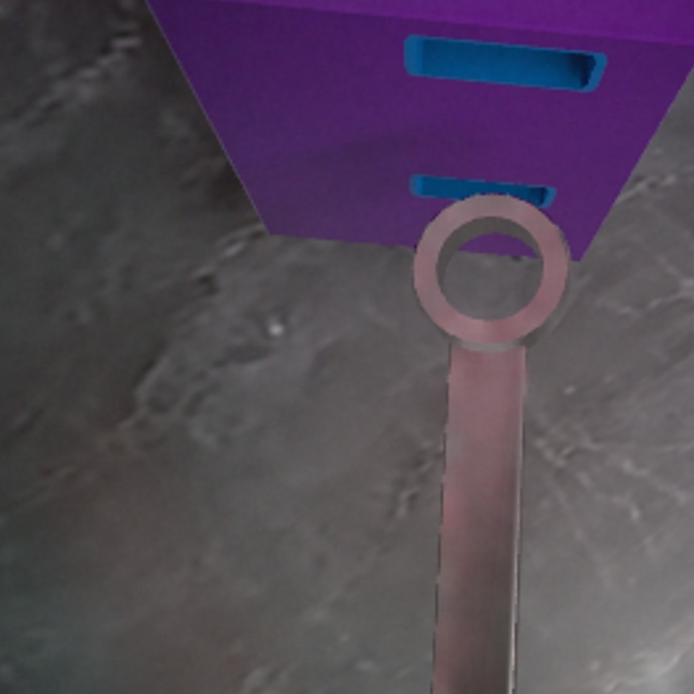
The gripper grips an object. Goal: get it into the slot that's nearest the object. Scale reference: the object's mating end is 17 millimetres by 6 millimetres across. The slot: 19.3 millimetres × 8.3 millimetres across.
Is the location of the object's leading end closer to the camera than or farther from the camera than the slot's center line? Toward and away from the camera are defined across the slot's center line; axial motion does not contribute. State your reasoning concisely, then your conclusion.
Leading end at (495, 198), slot at (503, 64)
Gap along the axis ≈ 14.6 mm
Pushed straight in, it lands at (504, 72)
Its miss has a component of 7.5 px farther from the camera
Scale that way ≈ 4.2 px/mm
Offset = 7.5 / 4.2 = 1.8 mm
Final answer: farther
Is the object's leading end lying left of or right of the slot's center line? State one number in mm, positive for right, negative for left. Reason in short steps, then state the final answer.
Leading end at (495, 198), slot at (503, 64)
Gap along the axis ≈ 14.6 mm
Pushed straight in, it lands at (504, 72)
Its miss has a component of 1.4 px right
Scale that way ≈ 9.14 px/mm
Offset = 1.4 / 9.14 = 0.2 mm
Final answer: 0.2
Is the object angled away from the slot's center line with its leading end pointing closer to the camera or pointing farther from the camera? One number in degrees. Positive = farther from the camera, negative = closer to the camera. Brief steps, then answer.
If it were straight, the object would be seen about 71° from end-on
It's seen about 71° from end-on
Its tail end leans 71 - 71 = 0°
Final answer: 0
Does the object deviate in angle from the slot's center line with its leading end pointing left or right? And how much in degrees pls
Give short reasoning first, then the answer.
Leading end at (495, 198)
30 mm back along its center line: (483, 479)
If it were straight, that would be at (474, 478)
The difference has a component of 9.3 px right
At about 9.77 px/mm, that's 9.3 / 9.77 = 1.0 mm
Its tail end leans asin(1.0 / 30) = 2° that way, so its leading end points left
Final answer: left, 2°
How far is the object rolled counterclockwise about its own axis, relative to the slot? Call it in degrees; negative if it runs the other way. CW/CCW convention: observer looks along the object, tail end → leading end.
9
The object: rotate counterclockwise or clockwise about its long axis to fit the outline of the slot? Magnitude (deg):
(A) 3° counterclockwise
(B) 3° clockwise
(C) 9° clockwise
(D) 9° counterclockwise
C
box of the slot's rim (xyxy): [414, 37, 598, 89]
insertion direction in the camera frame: [0.07, -0.98, 0.18]
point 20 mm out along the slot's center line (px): (490, 241)
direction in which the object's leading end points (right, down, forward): [0.04, -0.98, 0.17]
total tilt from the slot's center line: 2°
